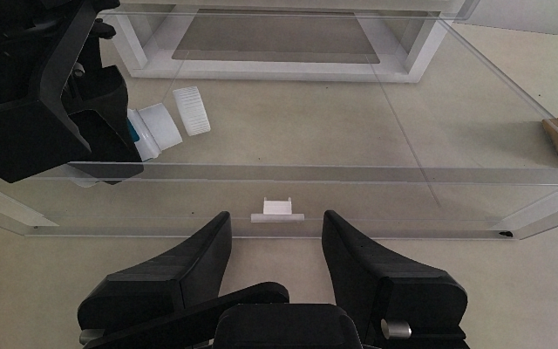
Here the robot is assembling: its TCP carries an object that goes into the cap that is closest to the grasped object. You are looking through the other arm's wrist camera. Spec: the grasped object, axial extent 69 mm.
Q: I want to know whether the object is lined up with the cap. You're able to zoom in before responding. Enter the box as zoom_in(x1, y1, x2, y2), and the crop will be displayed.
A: zoom_in(110, 70, 230, 190)
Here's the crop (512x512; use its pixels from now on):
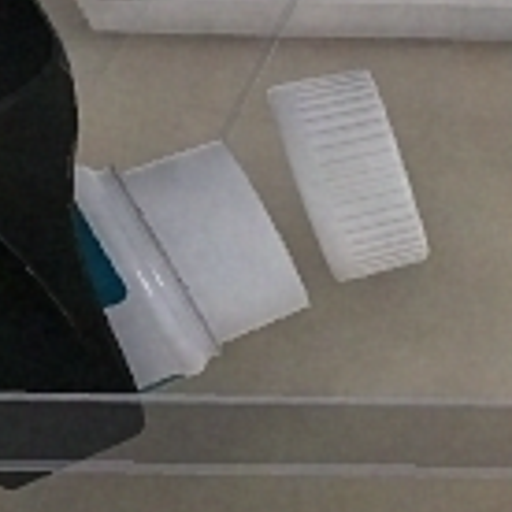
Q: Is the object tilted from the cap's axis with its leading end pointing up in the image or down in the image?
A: Up
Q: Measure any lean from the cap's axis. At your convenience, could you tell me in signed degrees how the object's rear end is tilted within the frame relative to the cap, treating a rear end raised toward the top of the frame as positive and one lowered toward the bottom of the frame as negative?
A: -7°
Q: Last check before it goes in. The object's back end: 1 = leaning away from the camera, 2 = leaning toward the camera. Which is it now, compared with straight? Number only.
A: 2
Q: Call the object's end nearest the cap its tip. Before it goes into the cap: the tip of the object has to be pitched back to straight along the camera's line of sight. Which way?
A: Toward the lens
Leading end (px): (264, 225)
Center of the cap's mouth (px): (304, 188)
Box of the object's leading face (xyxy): [218, 139, 308, 305]
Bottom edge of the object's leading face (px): (307, 305)
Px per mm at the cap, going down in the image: 5.7
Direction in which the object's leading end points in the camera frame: [0.80, -0.47, 0.37]
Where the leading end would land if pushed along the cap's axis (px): (310, 214)
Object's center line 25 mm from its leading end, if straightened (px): (112, 262)
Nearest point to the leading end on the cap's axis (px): (260, 199)
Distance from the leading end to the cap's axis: 10.2 mm
